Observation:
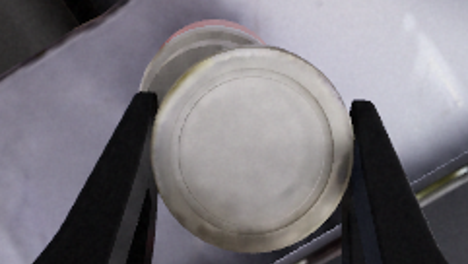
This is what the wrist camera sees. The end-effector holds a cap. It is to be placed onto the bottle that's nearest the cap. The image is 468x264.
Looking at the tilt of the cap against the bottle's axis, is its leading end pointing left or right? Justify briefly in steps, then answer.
Leading end at [252, 140]
10 mm back along its center line: [251, 151]
If it were straight, that would be at [254, 156]
The difference has a component of 3.1 px left
At about 6.49 px/mm, that's 3.1 / 6.49 = 0.5 mm
Its tail end leans asin(0.5 / 10) = 3° that way, so its leading end points right
Answer: right
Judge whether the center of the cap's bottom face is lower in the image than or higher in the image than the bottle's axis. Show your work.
Leading end at [252, 140], bottle at [213, 116]
Gap along the axis ≈ 3.9 mm
Pushed straight on, it lands at [251, 135]
Its miss has a component of 18.3 px down in the image
Scale that way ≈ 5.7 px/mm
Offset = 18.3 / 5.7 = 3.2 mm
Answer: lower
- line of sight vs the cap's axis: 10°
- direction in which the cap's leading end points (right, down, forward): [0.06, -0.10, 0.99]
